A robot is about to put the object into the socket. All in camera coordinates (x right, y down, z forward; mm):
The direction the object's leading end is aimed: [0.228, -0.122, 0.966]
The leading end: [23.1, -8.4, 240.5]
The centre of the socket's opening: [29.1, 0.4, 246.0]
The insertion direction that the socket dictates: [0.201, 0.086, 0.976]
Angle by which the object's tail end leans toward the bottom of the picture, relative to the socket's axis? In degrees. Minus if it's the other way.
+11.9
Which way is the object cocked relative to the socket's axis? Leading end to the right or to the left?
right
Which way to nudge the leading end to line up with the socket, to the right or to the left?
right
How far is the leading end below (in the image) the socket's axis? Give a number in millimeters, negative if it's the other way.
-8
